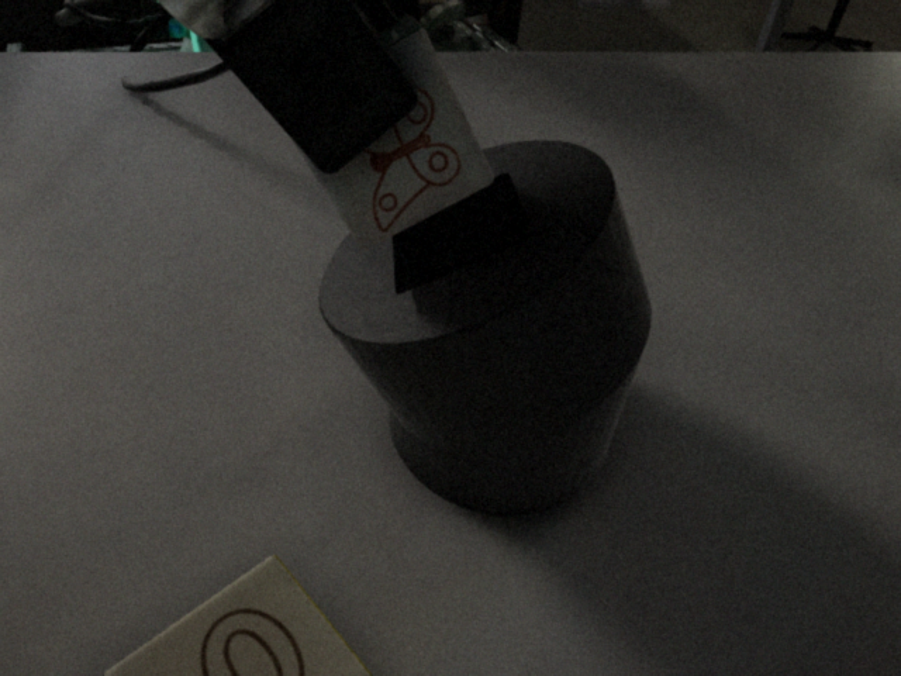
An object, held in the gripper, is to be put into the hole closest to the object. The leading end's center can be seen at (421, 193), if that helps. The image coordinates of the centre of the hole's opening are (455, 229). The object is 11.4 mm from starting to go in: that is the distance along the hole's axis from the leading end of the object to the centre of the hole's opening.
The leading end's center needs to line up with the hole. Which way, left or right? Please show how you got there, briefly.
Leading end at (421, 193), hole at (455, 229)
Gap along the axis ≈ 11.4 mm
Pushed straight in, it lands at (442, 235)
Its miss has a component of 13.9 px left
Scale that way ≈ 4.43 px/mm
Offset = 13.9 / 4.43 = 3.1 mm
Answer: right

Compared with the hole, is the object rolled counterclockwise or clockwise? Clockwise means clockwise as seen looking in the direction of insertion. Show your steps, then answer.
Across its leading end, its midline runs from (360, 226) to (483, 160)
Matched to the hole, that would run from (361, 223) to (484, 162)
So it's rolled about 5° counterclockwise
Answer: counterclockwise

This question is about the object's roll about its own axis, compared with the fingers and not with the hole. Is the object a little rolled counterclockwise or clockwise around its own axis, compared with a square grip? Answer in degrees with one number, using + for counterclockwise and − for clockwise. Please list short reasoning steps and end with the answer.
Across its leading end, its midline runs from (360, 226) to (483, 160)
Square in the fingers, that would run from (361, 223) to (484, 162)
So it's rolled about 6° counterclockwise
Answer: 6

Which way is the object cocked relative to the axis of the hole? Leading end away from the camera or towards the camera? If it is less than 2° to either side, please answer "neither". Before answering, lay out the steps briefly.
Leading end at (421, 193)
10 mm back along its center line: (398, 153)
If it were straight, that would be at (400, 154)
The difference has a component of 1.8 px away from the camera
At about 1.79 px/mm, that's 1.8 / 1.79 = 1.0 mm
Its rear end leans asin(1.0 / 10) = 6° that way, so its leading end points towards the camera
Answer: towards

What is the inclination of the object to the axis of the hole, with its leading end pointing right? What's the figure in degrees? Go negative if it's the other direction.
1

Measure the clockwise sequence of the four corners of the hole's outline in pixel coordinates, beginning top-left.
(391, 223), (508, 170), (534, 237), (395, 296)
